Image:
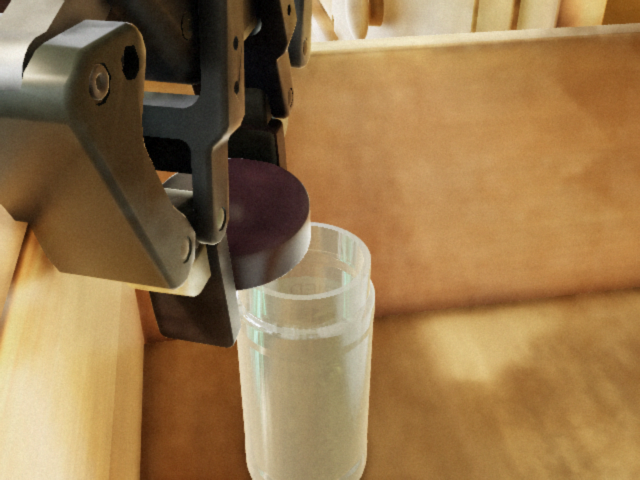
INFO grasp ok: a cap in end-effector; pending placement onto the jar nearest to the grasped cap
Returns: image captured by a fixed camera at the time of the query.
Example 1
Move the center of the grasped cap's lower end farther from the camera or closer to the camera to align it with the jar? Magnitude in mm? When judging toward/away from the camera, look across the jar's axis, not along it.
4.1 mm closer
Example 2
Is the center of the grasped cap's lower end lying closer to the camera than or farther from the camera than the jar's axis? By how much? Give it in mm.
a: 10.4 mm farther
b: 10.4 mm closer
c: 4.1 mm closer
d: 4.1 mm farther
d
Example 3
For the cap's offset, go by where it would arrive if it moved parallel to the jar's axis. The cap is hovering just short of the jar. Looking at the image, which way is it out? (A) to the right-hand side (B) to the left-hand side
B
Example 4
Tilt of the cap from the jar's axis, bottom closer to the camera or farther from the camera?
farther
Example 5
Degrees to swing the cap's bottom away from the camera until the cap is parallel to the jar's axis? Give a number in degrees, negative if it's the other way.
-7
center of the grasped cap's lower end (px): (232, 236)
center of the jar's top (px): (303, 257)
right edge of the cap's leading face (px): (310, 231)
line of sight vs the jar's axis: 54°
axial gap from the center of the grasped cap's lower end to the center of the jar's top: 5.8 mm
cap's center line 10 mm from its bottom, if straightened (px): (230, 206)
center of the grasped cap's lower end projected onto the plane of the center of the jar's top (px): (234, 253)
